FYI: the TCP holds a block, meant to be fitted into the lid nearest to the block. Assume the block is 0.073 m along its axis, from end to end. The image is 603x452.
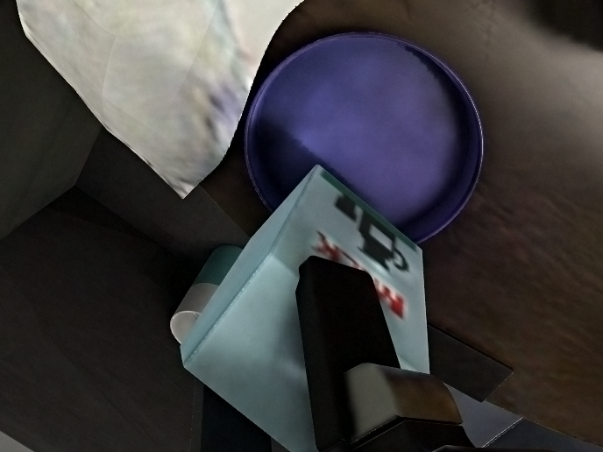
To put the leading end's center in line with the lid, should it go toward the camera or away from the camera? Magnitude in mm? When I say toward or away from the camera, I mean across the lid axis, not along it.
toward, 34.0 mm
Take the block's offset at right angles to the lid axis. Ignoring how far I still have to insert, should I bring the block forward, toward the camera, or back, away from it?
I should bring it forward.
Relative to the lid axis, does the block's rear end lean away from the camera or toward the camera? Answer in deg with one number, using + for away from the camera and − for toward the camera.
2
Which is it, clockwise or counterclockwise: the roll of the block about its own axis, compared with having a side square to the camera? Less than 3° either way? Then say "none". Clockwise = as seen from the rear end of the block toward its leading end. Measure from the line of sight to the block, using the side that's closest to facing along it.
clockwise
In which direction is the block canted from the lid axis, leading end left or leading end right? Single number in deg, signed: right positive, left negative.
7
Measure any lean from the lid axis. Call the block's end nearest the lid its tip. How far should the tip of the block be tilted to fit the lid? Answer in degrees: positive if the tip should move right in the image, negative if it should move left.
-7°
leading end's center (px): (331, 243)
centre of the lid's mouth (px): (358, 153)
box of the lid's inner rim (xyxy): [247, 37, 478, 251]
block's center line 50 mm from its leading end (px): (294, 352)
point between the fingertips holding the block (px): (278, 313)
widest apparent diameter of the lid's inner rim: 232 px
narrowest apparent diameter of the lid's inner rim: 214 px
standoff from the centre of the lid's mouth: 13.1 mm
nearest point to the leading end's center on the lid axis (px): (357, 167)
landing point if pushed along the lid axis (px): (333, 225)
